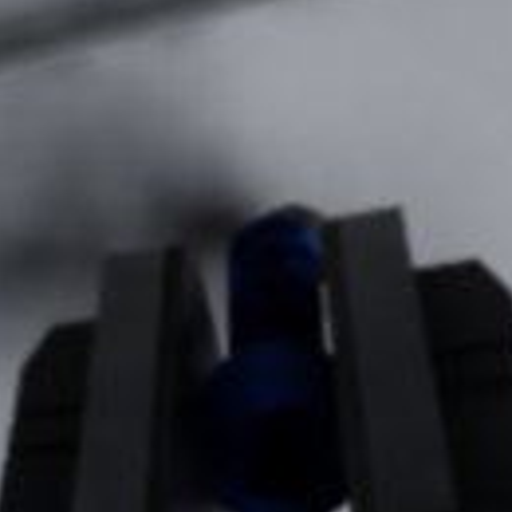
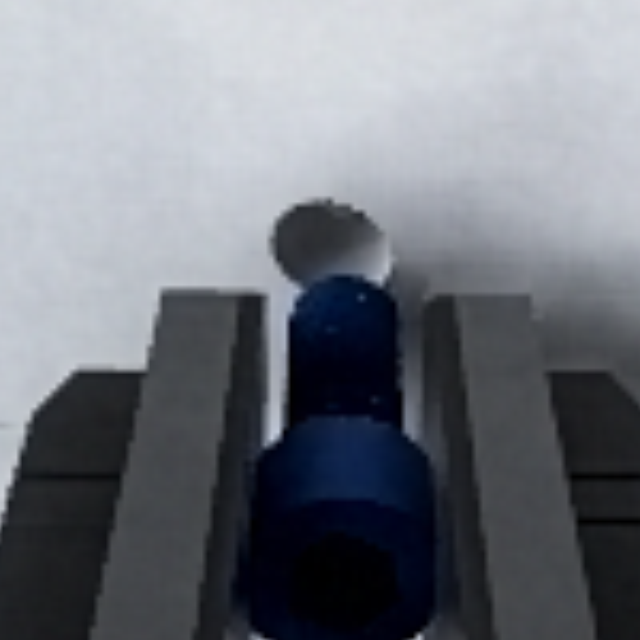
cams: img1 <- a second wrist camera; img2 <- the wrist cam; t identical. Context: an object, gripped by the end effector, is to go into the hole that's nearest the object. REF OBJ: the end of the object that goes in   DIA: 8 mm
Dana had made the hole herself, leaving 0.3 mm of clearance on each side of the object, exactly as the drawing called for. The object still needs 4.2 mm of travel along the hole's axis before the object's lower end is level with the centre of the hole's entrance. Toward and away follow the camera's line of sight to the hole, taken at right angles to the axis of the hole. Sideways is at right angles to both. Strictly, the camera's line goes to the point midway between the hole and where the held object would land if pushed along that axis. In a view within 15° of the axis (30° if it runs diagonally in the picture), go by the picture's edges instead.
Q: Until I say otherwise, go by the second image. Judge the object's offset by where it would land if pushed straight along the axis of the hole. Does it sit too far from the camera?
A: Yes.
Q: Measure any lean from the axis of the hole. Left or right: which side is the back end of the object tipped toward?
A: Right
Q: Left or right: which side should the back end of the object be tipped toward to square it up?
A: Left
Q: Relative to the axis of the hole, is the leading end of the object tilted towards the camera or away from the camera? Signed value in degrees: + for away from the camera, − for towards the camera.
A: 11.5
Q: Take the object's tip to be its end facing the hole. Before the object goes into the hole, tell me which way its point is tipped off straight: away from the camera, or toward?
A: Away
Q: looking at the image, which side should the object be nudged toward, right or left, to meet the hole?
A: left
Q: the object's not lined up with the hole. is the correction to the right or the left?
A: to the left
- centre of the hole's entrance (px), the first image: (289, 252)
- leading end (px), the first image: (272, 253)
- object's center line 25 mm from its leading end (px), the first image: (280, 441)
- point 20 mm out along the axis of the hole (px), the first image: (345, 352)
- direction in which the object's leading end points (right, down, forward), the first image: [0.02, -0.60, 0.80]
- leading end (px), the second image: (344, 318)
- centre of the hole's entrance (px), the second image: (330, 251)
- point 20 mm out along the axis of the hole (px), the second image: (256, 444)
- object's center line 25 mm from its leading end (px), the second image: (342, 548)
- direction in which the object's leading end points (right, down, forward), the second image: [-0.08, -0.34, 0.94]
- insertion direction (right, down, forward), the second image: [0.16, -0.46, 0.88]
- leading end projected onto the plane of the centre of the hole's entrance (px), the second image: (357, 281)
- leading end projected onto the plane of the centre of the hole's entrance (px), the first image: (262, 234)
